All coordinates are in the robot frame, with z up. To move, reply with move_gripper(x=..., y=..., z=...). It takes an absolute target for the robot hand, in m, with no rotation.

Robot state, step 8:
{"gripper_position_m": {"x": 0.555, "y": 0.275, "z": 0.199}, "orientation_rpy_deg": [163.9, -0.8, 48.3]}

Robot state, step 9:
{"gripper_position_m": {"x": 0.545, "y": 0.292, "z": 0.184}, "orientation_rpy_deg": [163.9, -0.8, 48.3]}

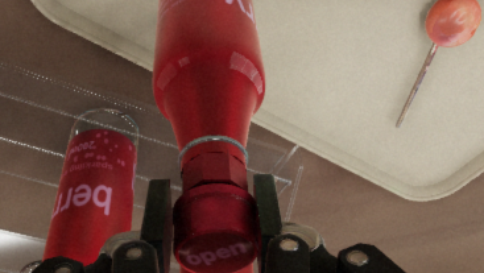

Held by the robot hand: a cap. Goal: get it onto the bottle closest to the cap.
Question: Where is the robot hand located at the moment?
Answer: {"x": 0.545, "y": 0.292, "z": 0.184}
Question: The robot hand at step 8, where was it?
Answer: {"x": 0.555, "y": 0.275, "z": 0.199}
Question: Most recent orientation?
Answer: [163.9, -0.8, 48.3]
